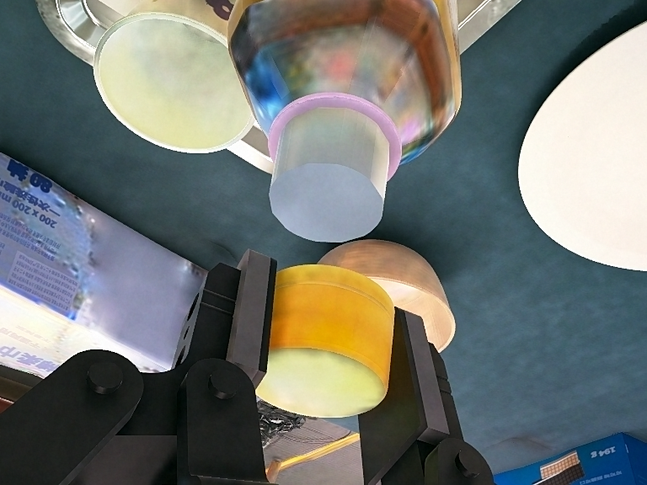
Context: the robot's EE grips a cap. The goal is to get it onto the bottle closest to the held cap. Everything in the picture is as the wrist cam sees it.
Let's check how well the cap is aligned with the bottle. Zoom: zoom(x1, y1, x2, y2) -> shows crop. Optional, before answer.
zoom(140, 50, 530, 440)
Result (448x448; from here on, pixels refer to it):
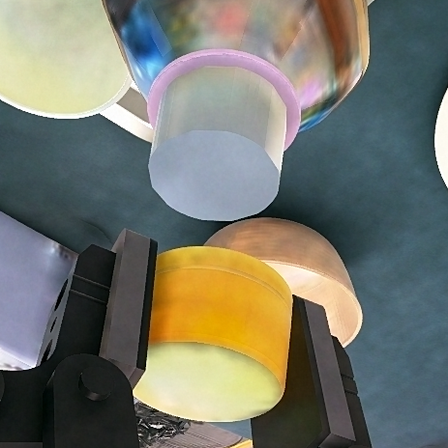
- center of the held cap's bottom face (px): (213, 294)
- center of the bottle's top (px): (213, 178)
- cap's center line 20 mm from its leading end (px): (200, 382)
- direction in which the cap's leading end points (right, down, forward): [0.13, -0.76, 0.64]
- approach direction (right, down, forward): [0.11, -0.76, 0.64]
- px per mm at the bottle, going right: 4.9
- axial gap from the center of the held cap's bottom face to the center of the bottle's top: 18.0 mm
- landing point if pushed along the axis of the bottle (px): (222, 227)
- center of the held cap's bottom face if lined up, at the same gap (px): (203, 247)
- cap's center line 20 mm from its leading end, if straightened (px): (202, 383)

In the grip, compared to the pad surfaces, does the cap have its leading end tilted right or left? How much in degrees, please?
right, 0.5°

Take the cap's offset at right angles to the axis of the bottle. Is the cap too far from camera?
Yes

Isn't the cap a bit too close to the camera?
No

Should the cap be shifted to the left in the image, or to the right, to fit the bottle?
It should be shifted to the left.

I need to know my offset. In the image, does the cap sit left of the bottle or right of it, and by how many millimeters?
Right of it, 3.2 mm

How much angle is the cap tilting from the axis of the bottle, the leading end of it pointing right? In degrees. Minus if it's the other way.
1.2
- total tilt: 1.2°
